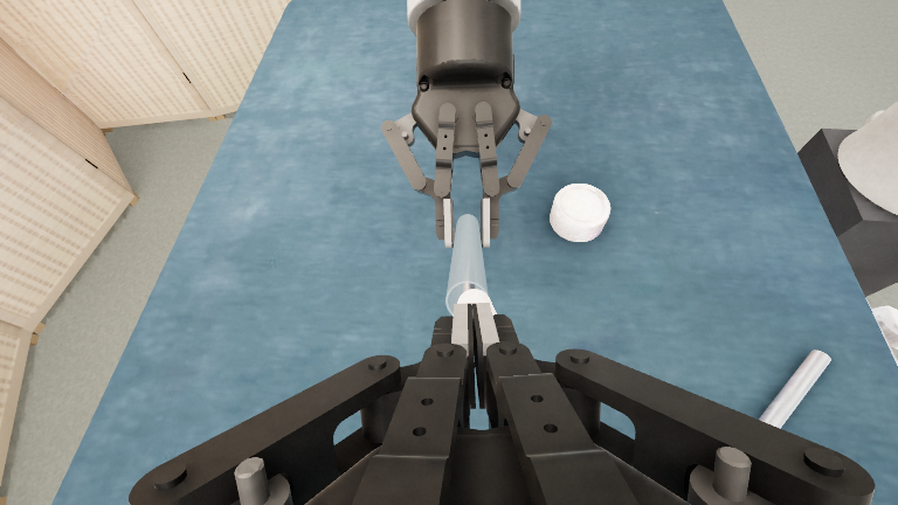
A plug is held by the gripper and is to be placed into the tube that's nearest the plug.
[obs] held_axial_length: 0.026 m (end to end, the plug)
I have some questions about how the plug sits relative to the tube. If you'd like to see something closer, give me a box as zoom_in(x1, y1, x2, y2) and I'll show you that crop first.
zoom_in(420, 250, 540, 370)
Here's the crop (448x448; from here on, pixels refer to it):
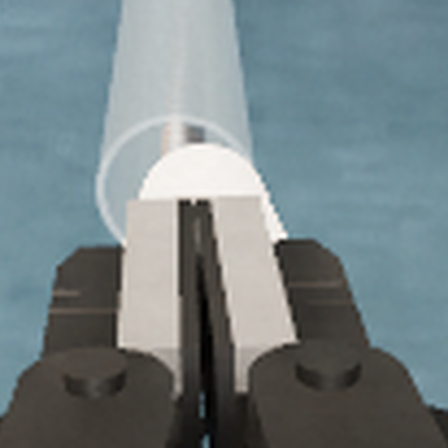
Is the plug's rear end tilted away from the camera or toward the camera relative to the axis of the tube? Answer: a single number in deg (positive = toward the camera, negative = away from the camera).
-2
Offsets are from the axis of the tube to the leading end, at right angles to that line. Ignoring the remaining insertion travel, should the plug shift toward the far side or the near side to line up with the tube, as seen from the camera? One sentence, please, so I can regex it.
It should shift toward the far side.
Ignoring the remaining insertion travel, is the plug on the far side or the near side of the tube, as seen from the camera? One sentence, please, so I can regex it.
It is on the near side.
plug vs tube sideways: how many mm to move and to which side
3.3 mm, left
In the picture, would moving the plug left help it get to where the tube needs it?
Yes
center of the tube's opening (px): (176, 191)
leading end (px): (202, 199)
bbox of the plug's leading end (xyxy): [141, 142, 264, 256]
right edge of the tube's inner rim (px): (248, 190)
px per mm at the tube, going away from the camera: 7.1
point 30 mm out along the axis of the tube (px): (177, 292)
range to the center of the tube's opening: 19.5 cm
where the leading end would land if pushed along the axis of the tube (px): (201, 169)
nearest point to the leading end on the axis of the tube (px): (177, 223)
